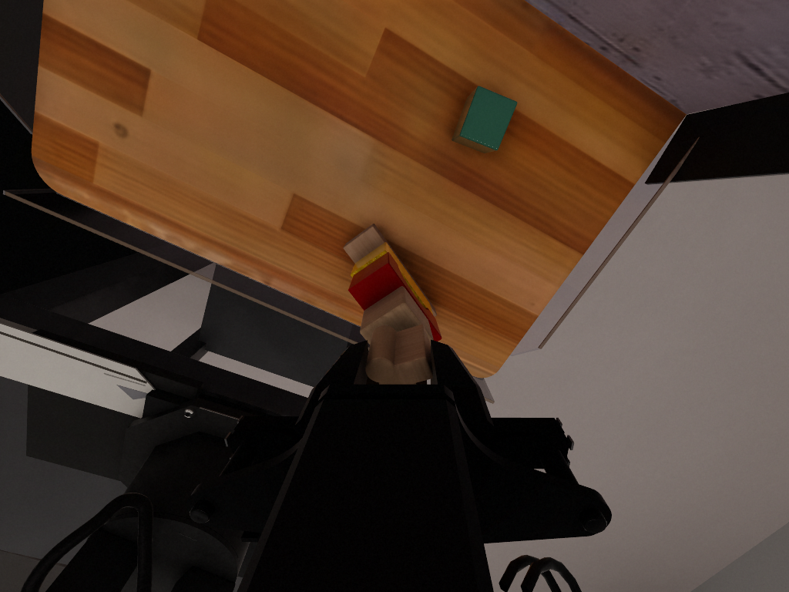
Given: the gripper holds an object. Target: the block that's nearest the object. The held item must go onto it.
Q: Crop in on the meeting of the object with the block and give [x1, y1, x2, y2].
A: [340, 270, 470, 400]
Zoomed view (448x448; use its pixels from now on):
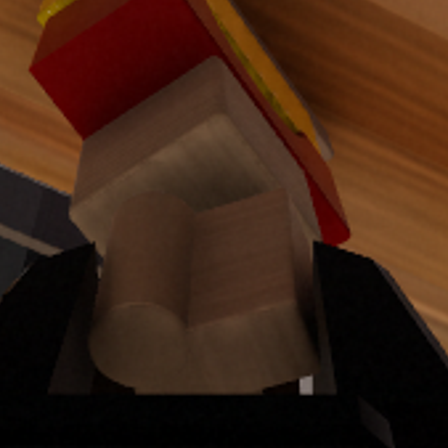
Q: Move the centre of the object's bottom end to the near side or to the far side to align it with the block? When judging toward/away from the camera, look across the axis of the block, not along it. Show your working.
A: Leading end at x=208, y=272, block at x=197, y=235
Gap along the axis ≈ 14.7 mm
Pushed straight on, it lands at x=205, y=222
Its miss has a component of 13.2 px to the near side
Scale that way ≈ 5.81 px/mm
Offset = 13.2 / 5.81 = 2.3 mm
So: Far side
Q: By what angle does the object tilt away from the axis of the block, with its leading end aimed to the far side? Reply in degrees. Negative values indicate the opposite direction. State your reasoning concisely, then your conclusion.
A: If it were straight, the object would be seen about 31° from end-on
It's seen about 34° from end-on
Its rear end leans 34 - 31 = 3° to the far side, so its leading end points to the near side
So: -3
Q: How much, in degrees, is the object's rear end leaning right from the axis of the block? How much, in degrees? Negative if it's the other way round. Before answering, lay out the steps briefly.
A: Leading end at x=208, y=272
20 mm back along its center line: x=204, y=366
If it were straight, that would be at x=212, y=357
The difference has a component of 8.8 px left
At about 8.19 px/mm, that's 8.8 / 8.19 = 1.1 mm
Its rear end leans asin(1.1 / 20) = 3° that way, so its leading end points right
So: -3
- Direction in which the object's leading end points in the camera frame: [0.04, -0.42, 0.91]
